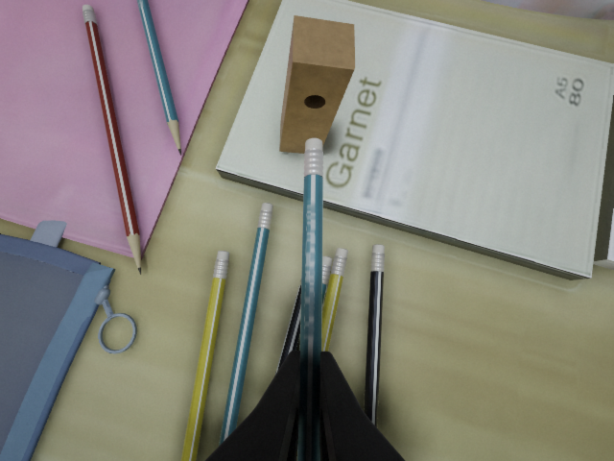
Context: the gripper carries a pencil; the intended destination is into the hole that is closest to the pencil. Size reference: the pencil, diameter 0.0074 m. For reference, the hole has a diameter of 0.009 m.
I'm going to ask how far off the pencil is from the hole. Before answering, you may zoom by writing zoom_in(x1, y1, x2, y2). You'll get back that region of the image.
zoom_in(180, 30, 410, 260)
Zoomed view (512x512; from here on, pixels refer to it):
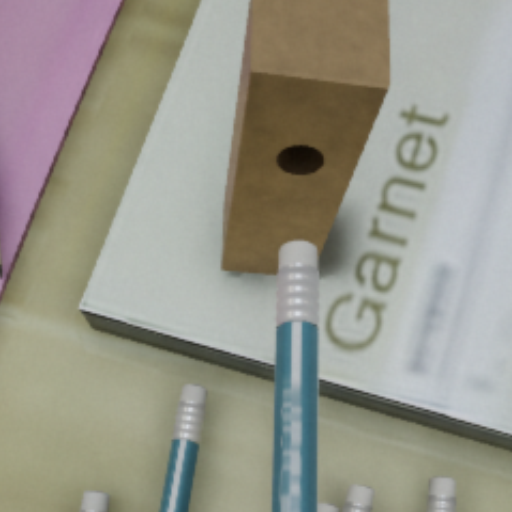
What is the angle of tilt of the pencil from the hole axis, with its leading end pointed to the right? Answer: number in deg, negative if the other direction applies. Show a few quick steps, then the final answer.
Leading end at (298, 247)
30 mm back along its center line: (295, 413)
If it were straight, that would be at (296, 414)
The difference has a component of 0.5 px to the left
At about 6.16 px/mm, that's 0.5 / 6.16 = 0.1 mm
Its rear end leans asin(0.1 / 30) = 0° that way
Answer: 0
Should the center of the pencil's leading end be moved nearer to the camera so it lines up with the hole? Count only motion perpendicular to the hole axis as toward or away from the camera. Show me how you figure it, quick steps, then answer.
Leading end at (298, 247), hole at (300, 160)
Gap along the axis ≈ 21.8 mm
Pushed straight in, it lands at (300, 137)
Its miss has a component of 22.9 px nearer to the camera
Scale that way ≈ 3.47 px/mm
Offset = 22.9 / 3.47 = 6.6 mm
Answer: No
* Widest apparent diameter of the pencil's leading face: 39 px
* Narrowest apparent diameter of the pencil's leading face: 20 px
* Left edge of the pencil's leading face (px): (279, 247)
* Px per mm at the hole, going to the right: 5.3
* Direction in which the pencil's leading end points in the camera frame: [0.02, -0.97, 0.24]
